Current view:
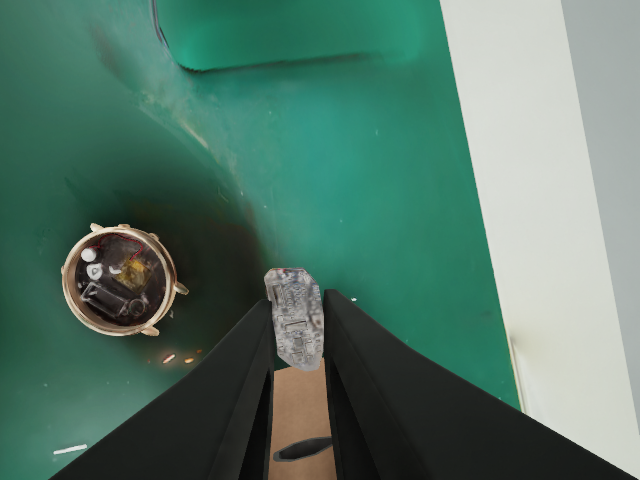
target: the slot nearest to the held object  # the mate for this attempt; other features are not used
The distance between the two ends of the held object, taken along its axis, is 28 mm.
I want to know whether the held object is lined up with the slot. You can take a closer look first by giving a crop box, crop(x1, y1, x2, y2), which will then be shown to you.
crop(180, 210, 450, 480)
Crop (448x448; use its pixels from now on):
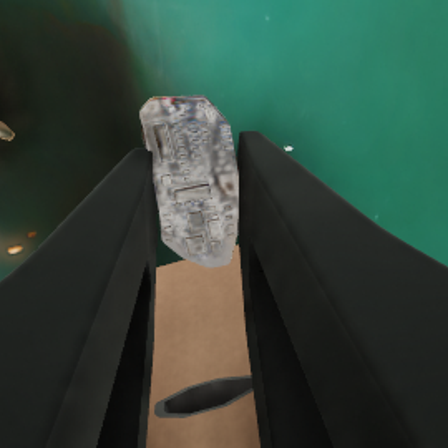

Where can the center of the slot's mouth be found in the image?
[209, 395]

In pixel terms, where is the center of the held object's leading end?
[215, 265]

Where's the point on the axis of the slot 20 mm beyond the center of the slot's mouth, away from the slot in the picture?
[168, 299]

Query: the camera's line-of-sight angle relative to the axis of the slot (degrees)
40°

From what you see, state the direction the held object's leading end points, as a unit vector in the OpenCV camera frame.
[0.17, 0.93, 0.33]

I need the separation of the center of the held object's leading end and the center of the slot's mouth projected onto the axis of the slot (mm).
20.5 mm

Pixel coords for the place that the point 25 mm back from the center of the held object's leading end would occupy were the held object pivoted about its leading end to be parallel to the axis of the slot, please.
[161, 121]

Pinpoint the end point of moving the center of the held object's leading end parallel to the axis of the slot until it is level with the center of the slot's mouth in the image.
[251, 362]

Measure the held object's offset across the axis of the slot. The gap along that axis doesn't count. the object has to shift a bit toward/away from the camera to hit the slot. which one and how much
toward, 1.5 mm

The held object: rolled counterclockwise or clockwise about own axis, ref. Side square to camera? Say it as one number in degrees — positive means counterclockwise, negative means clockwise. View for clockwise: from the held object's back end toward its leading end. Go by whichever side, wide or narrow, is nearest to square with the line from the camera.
-7
